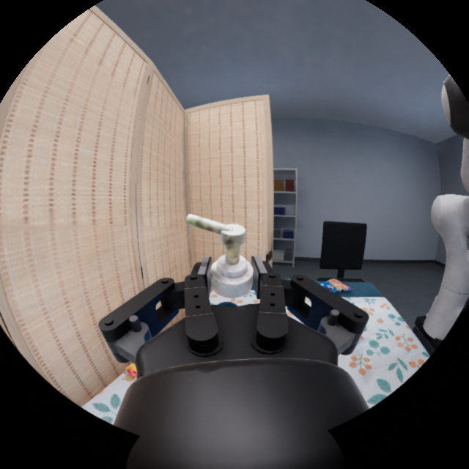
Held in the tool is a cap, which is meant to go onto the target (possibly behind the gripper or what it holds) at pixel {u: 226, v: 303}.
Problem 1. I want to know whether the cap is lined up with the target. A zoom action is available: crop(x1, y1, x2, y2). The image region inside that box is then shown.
crop(170, 200, 280, 310)
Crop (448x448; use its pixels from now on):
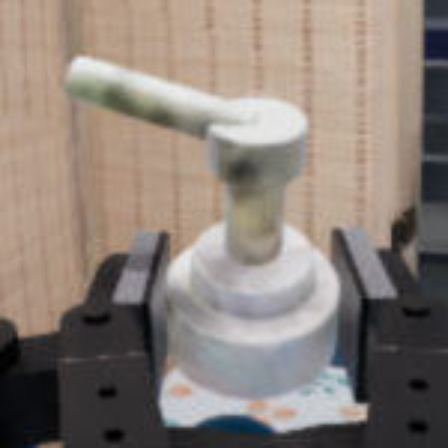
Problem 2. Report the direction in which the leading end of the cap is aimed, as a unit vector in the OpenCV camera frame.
[-0.03, 0.88, 0.48]
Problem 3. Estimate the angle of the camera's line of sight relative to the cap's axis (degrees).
46
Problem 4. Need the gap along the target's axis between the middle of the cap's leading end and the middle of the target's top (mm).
19
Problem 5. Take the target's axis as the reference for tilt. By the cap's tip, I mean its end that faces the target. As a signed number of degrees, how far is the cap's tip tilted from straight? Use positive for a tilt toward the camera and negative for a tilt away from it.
-20°
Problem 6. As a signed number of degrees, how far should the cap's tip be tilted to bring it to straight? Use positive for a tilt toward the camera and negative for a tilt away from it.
+20°
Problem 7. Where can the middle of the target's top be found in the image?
[231, 423]
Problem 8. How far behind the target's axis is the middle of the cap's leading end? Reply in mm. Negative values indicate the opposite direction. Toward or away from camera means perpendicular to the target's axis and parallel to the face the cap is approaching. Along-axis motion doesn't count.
3
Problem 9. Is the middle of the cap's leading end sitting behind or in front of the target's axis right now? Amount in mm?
3 mm behind
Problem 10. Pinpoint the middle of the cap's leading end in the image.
[250, 339]
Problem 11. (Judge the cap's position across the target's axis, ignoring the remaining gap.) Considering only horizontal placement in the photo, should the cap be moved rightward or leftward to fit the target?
It should be moved leftward.
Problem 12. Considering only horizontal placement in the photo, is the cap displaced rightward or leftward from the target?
It's displaced rightward.
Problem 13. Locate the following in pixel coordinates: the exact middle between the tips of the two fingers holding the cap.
[251, 282]
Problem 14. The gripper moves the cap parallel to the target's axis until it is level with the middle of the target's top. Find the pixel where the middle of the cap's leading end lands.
[250, 417]
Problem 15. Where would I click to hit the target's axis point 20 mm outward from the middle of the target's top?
[230, 341]
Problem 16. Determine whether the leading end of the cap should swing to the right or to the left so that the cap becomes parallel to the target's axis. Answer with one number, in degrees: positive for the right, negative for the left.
1
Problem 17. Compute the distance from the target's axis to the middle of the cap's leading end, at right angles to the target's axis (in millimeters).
5
